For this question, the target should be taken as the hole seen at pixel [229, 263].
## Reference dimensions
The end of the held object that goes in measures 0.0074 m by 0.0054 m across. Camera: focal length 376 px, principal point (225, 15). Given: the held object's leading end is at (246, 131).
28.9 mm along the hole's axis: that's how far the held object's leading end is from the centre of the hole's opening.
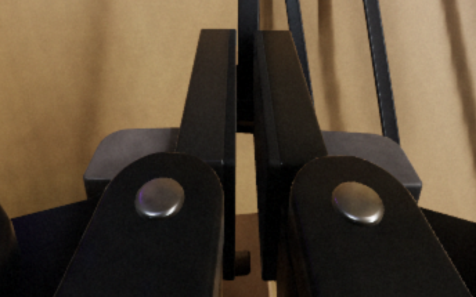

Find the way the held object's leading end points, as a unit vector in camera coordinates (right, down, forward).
[0.02, 1.00, -0.04]
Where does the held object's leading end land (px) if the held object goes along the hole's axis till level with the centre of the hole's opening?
(262, 258)
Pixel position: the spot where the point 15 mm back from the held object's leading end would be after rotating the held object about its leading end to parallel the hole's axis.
(238, 62)
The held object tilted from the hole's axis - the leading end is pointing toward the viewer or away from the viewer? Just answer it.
toward
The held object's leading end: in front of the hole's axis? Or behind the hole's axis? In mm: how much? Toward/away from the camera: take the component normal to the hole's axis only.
behind, 0.2 mm
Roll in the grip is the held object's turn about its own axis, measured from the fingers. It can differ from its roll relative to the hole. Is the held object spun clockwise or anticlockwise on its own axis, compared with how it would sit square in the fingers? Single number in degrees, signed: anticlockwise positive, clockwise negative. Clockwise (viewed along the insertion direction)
-12
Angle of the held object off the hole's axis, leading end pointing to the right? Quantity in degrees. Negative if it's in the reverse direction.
-6
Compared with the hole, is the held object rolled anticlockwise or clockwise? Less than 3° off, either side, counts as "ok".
clockwise
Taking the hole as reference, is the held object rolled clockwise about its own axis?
yes
